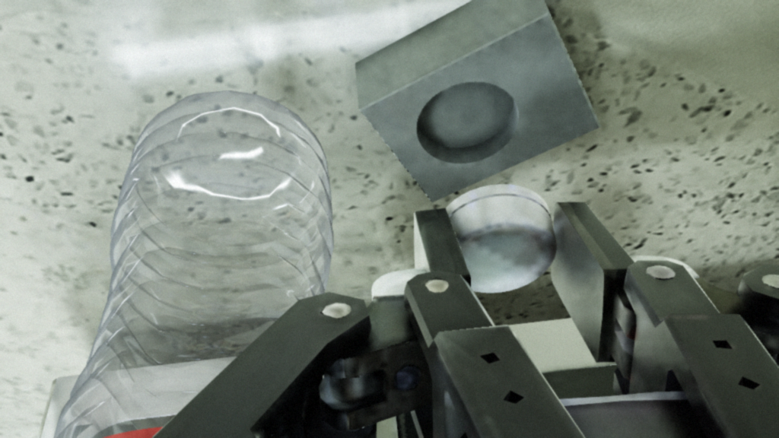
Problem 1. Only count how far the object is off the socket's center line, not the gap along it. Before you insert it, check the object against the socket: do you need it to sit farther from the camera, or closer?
Closer
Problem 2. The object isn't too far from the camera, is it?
Yes, it is.
